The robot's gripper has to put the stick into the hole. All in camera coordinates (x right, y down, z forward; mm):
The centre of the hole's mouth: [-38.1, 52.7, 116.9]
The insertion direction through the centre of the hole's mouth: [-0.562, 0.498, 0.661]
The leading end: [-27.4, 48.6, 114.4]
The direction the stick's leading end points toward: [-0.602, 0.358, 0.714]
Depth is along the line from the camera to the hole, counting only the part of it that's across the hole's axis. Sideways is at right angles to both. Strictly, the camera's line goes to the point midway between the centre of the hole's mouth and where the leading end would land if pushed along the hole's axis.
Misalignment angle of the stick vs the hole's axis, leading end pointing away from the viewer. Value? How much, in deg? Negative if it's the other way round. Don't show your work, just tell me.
+2
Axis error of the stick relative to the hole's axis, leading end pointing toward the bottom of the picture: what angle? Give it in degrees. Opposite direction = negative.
-9
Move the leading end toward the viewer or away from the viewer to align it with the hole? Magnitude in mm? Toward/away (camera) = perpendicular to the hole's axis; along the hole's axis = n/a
Toward, 6.3 mm
